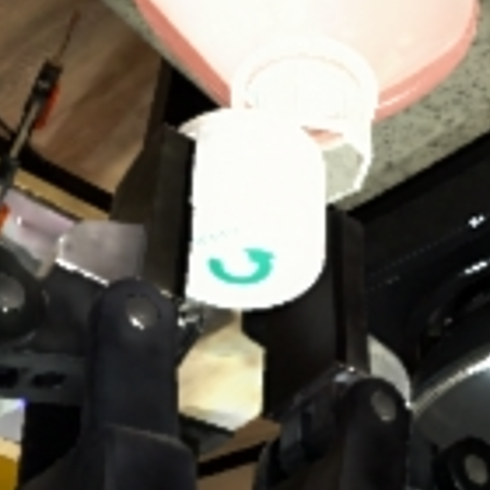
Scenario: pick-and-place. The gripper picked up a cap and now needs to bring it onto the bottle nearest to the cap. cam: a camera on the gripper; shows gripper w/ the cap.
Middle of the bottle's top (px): (309, 165)
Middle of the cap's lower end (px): (243, 169)
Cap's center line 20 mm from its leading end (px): (236, 246)
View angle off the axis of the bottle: 43°
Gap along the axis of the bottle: 5.7 mm
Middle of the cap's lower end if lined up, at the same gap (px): (309, 185)
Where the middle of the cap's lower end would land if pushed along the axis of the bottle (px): (245, 149)
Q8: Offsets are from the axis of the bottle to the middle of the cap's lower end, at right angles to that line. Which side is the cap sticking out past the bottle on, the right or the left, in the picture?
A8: left
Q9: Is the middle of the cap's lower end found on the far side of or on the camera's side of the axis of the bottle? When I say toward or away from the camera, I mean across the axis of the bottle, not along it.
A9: Camera's side
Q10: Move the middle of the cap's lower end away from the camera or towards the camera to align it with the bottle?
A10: Away
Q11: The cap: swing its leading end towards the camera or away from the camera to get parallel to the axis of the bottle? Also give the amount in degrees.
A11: Towards, 1°
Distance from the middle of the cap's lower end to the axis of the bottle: 13.2 mm
